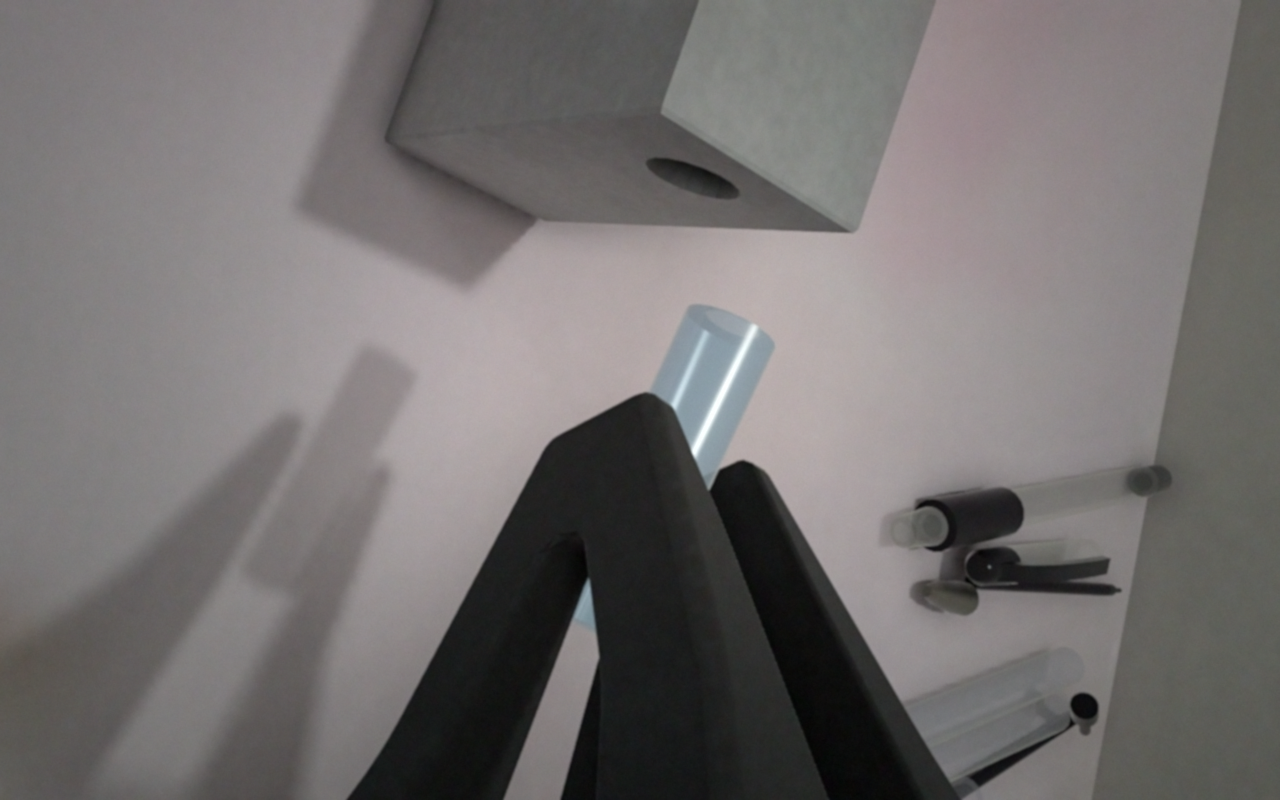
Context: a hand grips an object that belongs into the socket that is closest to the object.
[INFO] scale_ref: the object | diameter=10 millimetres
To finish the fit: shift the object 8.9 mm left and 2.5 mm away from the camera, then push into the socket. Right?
Not yet. Swing the object's back end 6° right and 8° away from the camera, pivoting on its leading end. Then make that move, and guide it straight in.
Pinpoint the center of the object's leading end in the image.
(732, 324)
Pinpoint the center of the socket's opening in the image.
(692, 179)
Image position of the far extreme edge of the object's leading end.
(725, 336)
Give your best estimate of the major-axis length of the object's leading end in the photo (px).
96 px
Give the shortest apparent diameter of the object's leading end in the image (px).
29 px
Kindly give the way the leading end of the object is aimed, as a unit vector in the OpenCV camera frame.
[0.42, -0.89, 0.20]
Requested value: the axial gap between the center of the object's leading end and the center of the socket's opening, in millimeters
13.6 mm
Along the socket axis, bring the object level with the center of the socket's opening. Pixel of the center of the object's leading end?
(775, 200)
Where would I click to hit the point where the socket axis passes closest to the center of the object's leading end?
(650, 299)
